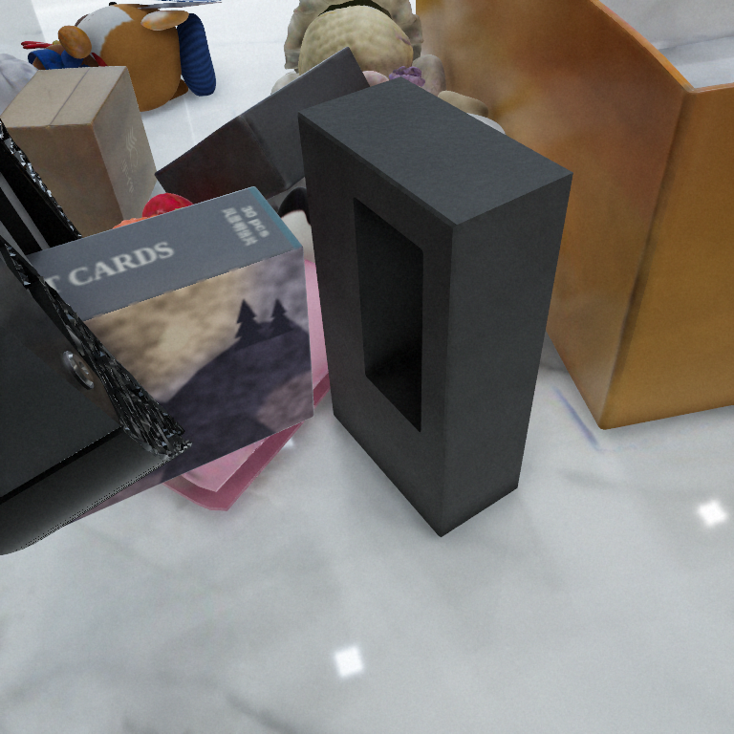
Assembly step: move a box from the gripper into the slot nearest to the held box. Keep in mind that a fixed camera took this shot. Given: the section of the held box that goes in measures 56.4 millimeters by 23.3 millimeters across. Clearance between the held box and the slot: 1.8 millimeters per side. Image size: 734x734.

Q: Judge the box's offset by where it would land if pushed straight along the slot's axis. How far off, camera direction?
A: 2 mm too close to the camera.
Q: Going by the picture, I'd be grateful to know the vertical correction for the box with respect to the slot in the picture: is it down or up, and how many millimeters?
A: Down, 13 mm
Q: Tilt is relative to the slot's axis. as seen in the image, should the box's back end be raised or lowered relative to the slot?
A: it should be lowered.
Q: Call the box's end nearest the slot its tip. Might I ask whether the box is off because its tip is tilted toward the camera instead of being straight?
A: Yes
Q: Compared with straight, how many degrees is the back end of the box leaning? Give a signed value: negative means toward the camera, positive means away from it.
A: +2°
